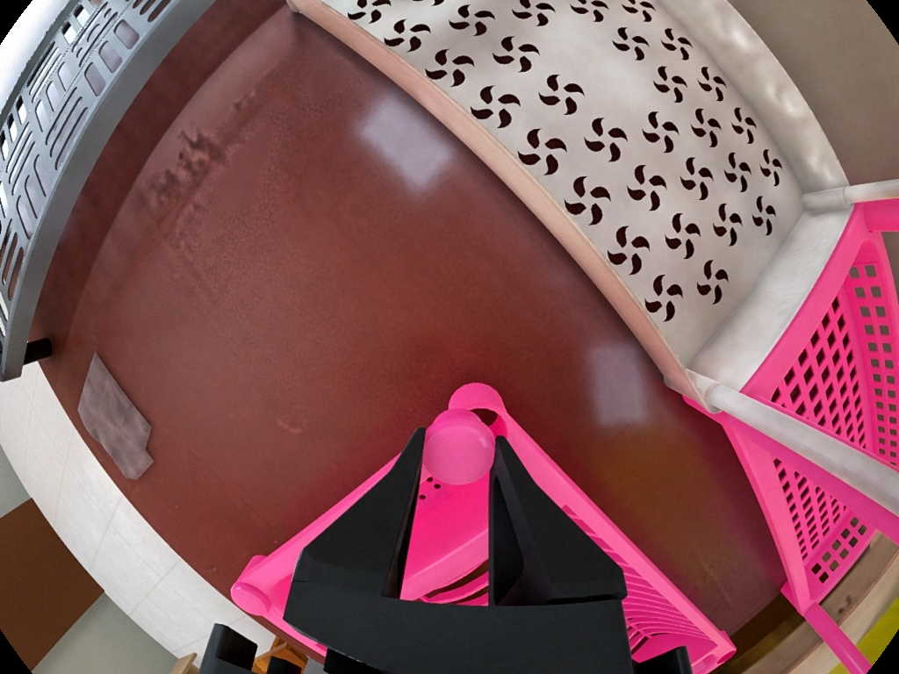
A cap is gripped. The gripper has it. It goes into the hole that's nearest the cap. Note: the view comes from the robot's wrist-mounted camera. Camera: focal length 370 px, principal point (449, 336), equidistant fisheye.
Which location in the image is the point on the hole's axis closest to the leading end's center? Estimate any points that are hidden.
(480, 435)
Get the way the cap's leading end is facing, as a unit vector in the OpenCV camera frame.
[0.00, -0.25, 0.97]
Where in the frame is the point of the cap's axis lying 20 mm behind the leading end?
(458, 456)
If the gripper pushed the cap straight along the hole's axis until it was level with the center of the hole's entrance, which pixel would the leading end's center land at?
(457, 429)
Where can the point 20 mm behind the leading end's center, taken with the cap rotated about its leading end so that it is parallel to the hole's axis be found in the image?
(458, 453)
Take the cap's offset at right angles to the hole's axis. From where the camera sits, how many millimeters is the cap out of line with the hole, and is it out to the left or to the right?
9.5 mm, to the left
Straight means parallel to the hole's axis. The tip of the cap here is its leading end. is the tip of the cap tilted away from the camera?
no
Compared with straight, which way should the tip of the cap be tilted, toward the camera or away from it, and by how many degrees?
Away from the camera, 5°
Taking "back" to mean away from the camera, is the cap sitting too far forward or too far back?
too far forward
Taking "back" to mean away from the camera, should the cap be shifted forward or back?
back
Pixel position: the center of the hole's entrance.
(480, 433)
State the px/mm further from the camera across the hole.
2.1
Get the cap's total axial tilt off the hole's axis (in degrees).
5 degrees
